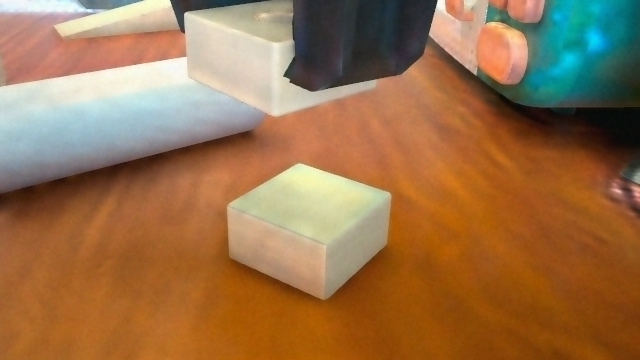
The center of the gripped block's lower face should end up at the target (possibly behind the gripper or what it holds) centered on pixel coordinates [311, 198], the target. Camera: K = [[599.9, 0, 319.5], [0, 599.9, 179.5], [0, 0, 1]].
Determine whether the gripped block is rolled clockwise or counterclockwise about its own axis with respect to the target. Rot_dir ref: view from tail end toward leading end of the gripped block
Clockwise
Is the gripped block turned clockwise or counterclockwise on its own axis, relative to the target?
Clockwise
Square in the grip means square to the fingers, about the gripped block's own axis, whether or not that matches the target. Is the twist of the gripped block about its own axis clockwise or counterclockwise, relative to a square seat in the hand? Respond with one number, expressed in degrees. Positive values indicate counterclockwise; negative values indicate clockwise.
2.6
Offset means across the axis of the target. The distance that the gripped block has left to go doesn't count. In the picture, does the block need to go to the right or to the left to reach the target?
It needs to go to the right.
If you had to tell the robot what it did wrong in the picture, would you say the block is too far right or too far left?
I'd say it's too far left.
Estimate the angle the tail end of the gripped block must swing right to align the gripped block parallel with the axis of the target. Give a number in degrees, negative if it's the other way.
-0.4
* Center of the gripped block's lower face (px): (281, 83)
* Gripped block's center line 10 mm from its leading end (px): (281, 38)
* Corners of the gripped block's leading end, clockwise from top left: (185, 77), (286, 56), (378, 88), (274, 119)
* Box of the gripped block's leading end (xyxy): [185, 56, 378, 119]
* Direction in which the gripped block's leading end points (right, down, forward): [-0.04, 0.89, 0.46]
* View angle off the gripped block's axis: 71.6 degrees
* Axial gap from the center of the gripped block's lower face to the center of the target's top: 29 mm
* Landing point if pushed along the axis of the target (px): (281, 196)
